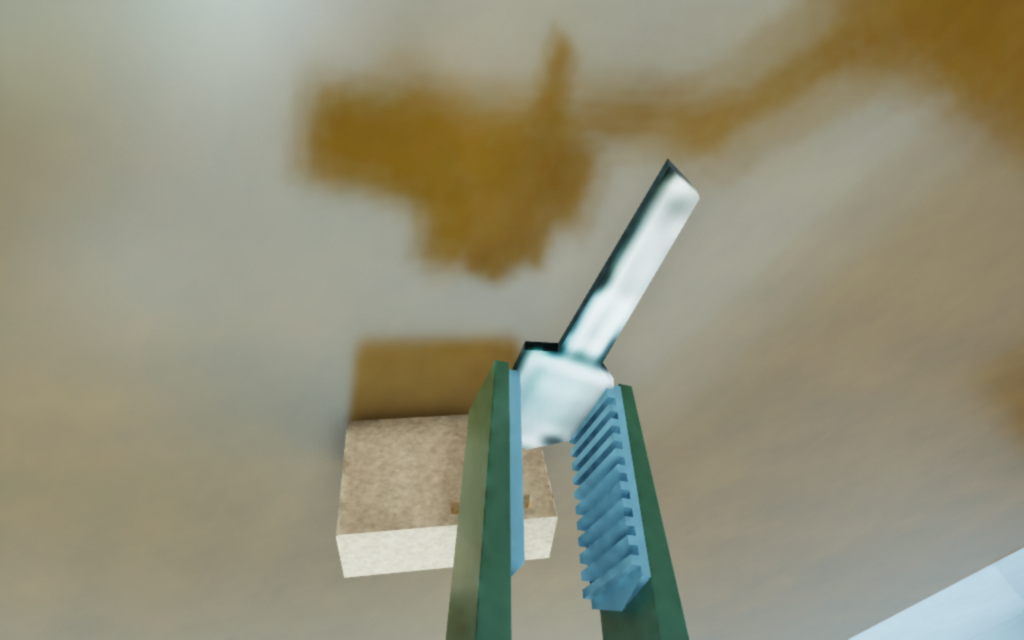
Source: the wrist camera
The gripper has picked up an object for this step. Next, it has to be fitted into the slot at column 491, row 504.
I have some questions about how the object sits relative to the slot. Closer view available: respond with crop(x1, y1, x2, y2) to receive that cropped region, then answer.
crop(290, 130, 790, 630)
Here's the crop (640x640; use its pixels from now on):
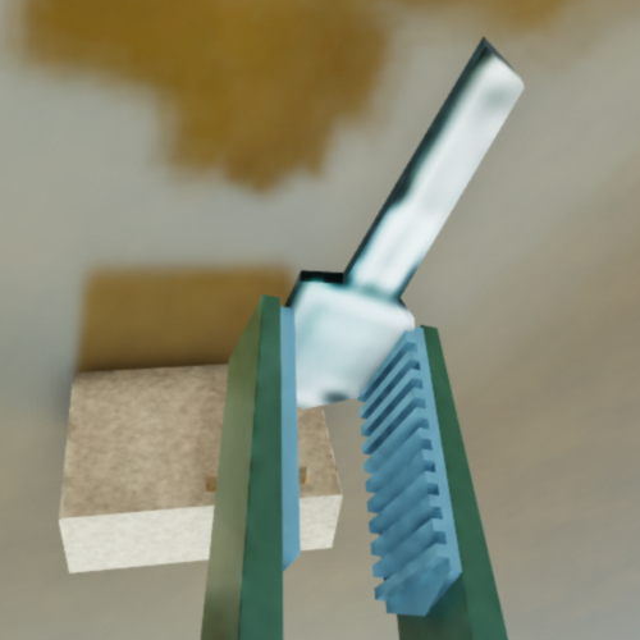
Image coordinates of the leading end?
[295, 401]
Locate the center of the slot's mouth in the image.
[258, 478]
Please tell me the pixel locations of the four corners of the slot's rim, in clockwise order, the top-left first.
[205, 474], [307, 466], [310, 483], [206, 491]
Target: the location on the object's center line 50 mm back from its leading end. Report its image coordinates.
[385, 250]
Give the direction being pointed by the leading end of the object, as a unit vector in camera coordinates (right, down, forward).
[-0.31, 0.68, 0.66]
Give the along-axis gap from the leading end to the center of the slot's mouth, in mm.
30.6 mm
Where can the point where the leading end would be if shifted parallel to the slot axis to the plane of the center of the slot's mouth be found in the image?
[285, 481]
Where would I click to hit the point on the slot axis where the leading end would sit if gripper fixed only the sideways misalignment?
[265, 398]
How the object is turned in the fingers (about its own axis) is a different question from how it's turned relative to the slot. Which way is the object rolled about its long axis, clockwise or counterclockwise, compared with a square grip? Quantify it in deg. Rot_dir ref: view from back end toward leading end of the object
clockwise, 7 deg
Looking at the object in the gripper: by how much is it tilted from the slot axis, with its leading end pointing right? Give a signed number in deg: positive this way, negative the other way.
-14
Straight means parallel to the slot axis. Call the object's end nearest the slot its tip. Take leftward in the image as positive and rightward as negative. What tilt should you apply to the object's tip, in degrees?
-14°
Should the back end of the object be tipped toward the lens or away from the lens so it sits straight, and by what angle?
Away from the lens, 4°
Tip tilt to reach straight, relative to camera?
4° toward the camera.
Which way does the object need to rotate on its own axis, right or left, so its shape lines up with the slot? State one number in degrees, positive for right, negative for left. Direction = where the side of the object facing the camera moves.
12
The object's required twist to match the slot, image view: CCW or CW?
CCW
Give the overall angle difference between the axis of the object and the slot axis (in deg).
15 deg
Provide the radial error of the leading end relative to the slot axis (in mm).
6.8 mm
